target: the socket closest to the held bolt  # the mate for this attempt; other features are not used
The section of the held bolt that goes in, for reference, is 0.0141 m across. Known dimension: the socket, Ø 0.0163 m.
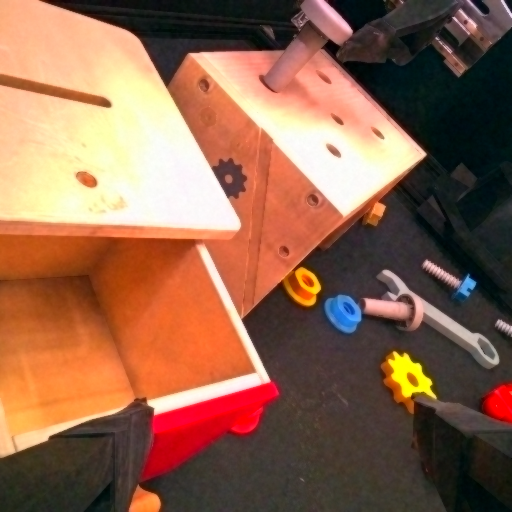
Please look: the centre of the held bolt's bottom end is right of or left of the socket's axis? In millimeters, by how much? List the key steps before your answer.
Leading end at (271, 85), socket at (269, 83)
Gap along the axis ≈ 1.1 mm
Pushed straight in, it lands at (270, 86)
Its miss has a component of 2.8 px right
Scale that way ≈ 1.61 px/mm
Offset = 2.8 / 1.61 = 1.7 mm
Answer: 1.7 mm right
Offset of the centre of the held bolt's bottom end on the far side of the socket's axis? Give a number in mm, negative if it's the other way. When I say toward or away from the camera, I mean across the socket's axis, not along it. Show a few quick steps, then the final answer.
Leading end at (271, 85), socket at (269, 83)
Gap along the axis ≈ 1.1 mm
Pushed straight in, it lands at (270, 86)
Its miss has a component of 1.6 px closer to the camera
Scale that way ≈ 0.55 px/mm
Offset = 1.6 / 0.55 = 2.9 mm
Answer: -2.9
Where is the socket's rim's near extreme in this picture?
(266, 87)
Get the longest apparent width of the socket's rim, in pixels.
26
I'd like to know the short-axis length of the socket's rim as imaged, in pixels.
9
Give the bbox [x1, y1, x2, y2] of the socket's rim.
[258, 74, 279, 92]
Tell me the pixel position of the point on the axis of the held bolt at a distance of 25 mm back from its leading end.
(297, 54)
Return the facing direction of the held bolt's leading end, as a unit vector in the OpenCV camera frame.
[-0.63, 0.62, 0.47]
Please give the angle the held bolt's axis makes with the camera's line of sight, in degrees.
75
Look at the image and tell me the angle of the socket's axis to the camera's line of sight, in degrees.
70
